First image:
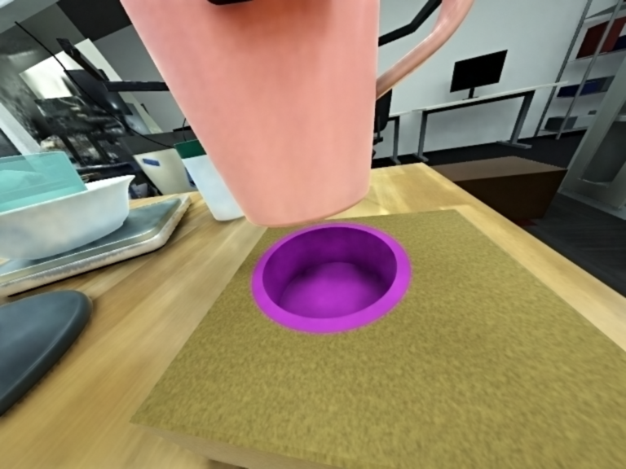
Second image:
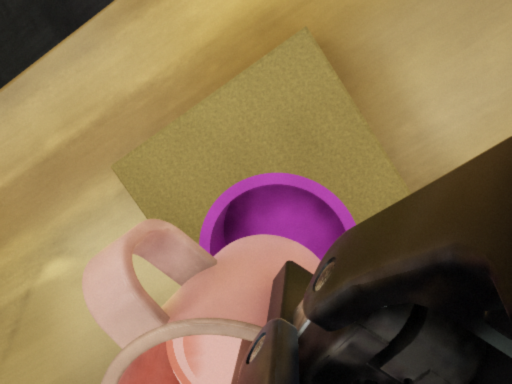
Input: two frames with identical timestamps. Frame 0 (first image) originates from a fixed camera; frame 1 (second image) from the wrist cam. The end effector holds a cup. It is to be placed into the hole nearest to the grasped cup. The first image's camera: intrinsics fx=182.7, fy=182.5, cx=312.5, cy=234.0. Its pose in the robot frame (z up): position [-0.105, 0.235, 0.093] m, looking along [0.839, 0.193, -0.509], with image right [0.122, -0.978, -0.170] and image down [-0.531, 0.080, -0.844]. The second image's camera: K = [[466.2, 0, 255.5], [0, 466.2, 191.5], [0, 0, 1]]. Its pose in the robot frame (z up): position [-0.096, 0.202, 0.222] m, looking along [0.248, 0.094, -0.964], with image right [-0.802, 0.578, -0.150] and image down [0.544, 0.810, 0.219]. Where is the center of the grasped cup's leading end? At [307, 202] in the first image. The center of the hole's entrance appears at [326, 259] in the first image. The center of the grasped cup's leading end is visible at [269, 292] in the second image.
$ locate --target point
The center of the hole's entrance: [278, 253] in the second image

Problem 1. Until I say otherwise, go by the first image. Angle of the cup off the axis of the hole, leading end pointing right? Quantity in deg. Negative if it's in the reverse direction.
+3
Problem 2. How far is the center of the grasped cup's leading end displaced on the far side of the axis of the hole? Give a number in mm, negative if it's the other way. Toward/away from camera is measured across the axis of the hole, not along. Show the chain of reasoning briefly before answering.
The first image: leading end at [307, 202], hole at [326, 259]
The second image: leading end at [269, 292], hole at [278, 253]
Let g be the gap along the axis, d the offset away from the first image's camera, and s the offset to the right in the first image
s ≈ -3.4 mm
In the first image it looks 23.3 mm out along the axis: 0.78 g + 0.63 d + 0.02 s = 23.3
In the second image it looks 14.7 mm out along the axis: 0.36 g + 0.83 d - 0.43 s = 14.7
Solving: g = 26.3 mm, d = 4.5 mm
=> +4.5
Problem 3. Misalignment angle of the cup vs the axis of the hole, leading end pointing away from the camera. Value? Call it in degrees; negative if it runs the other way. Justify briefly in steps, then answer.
If it were straight, the cup would be seen about 69° from end-on
It's seen about 75° from end-on
Its rear end leans 75 - 69 = 6° away from the camera, so its leading end points towards the camera
=> -6
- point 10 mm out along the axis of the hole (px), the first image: [323, 241]
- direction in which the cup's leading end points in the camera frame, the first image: [0.22, 0.88, 0.43]
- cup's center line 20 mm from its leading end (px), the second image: [259, 324]
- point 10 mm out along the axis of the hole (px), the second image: [275, 261]
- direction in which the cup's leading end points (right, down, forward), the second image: [0.18, -0.31, 0.93]
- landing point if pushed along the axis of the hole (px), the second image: [276, 265]
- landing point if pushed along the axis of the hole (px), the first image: [317, 254]
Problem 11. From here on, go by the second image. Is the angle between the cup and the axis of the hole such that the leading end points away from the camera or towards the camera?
towards
